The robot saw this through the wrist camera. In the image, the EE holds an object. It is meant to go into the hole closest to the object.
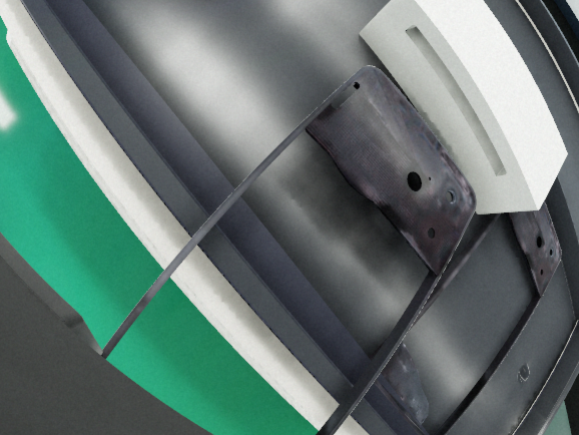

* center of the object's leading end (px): (429, 133)
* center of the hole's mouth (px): (461, 100)
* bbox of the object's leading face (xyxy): [370, 65, 476, 195]
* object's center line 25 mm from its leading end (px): (404, 169)
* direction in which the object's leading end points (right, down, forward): [0.61, -0.76, 0.22]
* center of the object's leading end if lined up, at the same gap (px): (437, 120)
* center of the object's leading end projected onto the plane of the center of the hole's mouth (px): (453, 113)
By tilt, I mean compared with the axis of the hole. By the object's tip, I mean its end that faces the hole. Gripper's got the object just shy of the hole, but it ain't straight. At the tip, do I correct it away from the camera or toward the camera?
Toward
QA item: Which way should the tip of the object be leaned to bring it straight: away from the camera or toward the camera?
The tip should be leaned 2° toward the camera.
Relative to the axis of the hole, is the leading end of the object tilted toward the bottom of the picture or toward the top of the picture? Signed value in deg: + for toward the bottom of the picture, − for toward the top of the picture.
-10
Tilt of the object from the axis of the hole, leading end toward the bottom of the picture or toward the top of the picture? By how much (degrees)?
10° up
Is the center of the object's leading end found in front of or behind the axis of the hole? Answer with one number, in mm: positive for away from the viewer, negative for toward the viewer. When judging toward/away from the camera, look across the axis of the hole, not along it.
8.4
